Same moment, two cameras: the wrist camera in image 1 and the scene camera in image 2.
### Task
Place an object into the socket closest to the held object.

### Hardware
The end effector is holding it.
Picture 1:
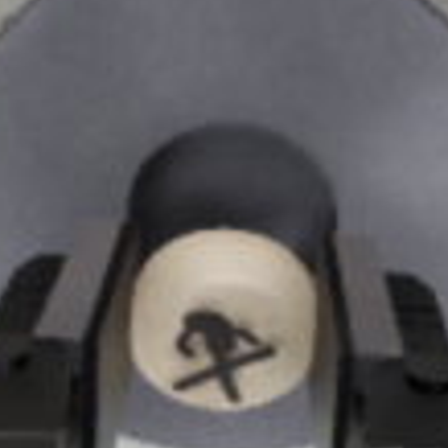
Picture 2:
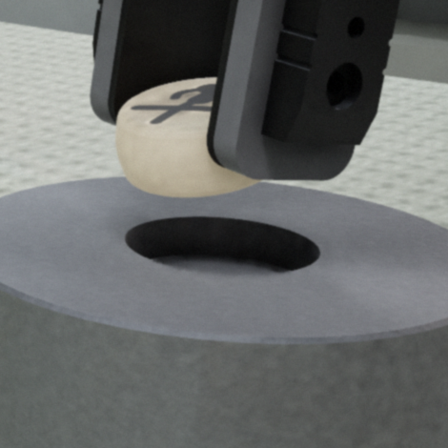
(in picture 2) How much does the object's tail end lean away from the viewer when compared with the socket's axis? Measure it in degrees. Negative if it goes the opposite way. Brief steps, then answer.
If it were straight, the object would be seen about 76° from end-on
It's seen about 68° from end-on
Its tail end leans 76 - 68 = 8° toward the viewer, so its leading end points away from the viewer
So: -8
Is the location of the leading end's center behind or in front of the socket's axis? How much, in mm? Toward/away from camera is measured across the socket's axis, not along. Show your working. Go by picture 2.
Picture 2: leading end at [203, 169], socket at [222, 244]
Picture 1: leading end at [225, 292], socket at [231, 220]
Let g be the gap along the axis, d the offset away from picture 2's camera, and s the offset to the right in picture 2
s ≈ -3.7 mm
In picture 2 it looks 11.0 mm out along the axis: 0.96 g + 0.29 d = 11.0
In picture 1 it looks -0.1 mm across the axis (right is positive): -0.79 d + 0.61 s = -0.1
Solving: g = 12.3 mm, d = -2.7 mm
So: in front, 2.7 mm
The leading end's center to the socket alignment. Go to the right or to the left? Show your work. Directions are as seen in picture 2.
Leading end at [203, 169], socket at [222, 244]
Gap along the axis ≈ 12.3 mm
Pushed straight in, it lands at [197, 247]
Its miss has a component of 24.2 px to the left
Scale that way ≈ 6.57 px/mm
Offset = 24.2 / 6.57 = 3.7 mm
So: right
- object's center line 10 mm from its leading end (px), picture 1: [222, 346]
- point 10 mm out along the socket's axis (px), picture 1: [229, 254]
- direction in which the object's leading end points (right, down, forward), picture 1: [0.01, -0.60, 0.80]
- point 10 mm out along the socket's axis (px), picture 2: [227, 181]
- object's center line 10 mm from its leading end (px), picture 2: [196, 106]
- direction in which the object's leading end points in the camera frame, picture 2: [0.14, 0.91, 0.39]
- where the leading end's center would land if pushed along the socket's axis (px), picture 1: [228, 249]
